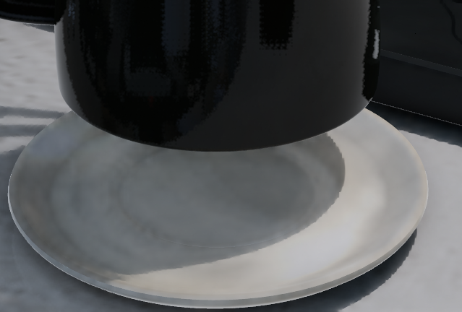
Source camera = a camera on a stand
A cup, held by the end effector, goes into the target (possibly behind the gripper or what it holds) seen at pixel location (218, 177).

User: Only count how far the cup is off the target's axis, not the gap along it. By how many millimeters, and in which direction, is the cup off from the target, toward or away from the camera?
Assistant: 16 mm away from the camera
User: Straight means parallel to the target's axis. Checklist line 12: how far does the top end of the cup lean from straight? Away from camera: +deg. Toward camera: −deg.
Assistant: 3°
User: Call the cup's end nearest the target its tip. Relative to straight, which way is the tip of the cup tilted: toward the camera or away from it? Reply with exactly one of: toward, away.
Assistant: toward
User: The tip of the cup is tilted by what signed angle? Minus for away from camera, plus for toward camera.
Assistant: +3°
